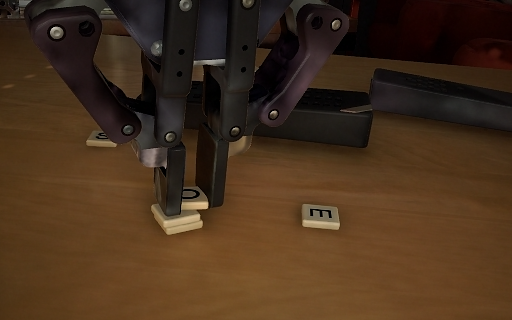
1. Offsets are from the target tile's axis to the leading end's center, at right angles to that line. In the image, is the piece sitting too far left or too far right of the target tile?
Right
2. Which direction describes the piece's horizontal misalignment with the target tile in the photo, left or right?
Right
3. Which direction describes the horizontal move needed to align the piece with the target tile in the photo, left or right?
Left
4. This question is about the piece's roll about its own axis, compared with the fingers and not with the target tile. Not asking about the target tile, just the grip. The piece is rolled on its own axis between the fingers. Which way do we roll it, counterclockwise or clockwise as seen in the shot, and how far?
Counterclockwise, 16°
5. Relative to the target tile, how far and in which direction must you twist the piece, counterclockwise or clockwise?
Twist it 20° counterclockwise.
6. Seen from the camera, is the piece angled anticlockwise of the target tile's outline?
No
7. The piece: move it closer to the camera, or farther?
Closer
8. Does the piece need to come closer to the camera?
Yes.
